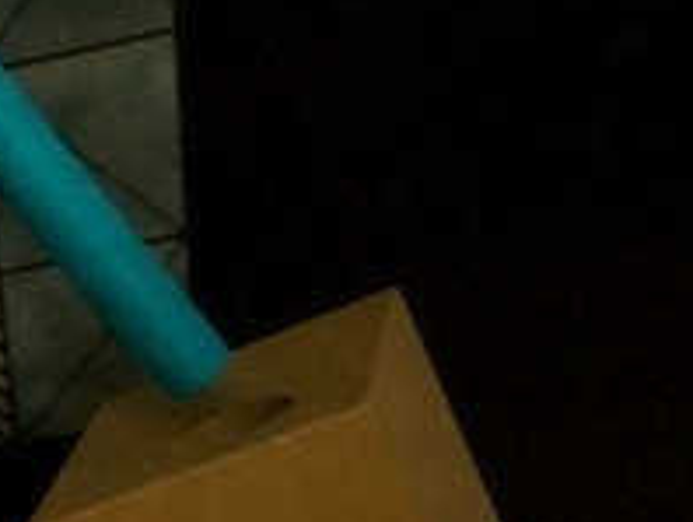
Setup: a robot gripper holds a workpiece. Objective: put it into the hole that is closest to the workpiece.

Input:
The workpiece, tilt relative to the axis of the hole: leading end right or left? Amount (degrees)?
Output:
13 deg right
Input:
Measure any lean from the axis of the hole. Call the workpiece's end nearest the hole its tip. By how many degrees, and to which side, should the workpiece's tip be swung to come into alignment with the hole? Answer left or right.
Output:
13 degrees, left
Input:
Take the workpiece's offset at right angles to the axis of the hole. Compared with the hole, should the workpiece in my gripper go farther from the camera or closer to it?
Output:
It should go closer to the camera.
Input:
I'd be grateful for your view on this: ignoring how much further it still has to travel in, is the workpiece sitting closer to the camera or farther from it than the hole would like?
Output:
farther
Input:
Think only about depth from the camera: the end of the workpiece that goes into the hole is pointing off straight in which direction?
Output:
Away from the camera
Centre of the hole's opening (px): x=230, y=425
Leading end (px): x=203, y=381
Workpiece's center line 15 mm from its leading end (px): x=106, y=262
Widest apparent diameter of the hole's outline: 137 px
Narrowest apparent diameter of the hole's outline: 28 px
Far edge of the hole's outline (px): x=224, y=412
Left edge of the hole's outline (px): x=167, y=452
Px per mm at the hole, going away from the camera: 2.3
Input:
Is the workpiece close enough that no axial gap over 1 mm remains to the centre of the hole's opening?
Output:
No
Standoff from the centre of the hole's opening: 4 mm
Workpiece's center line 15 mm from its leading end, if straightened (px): x=138, y=239
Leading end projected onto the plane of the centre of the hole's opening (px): x=221, y=420
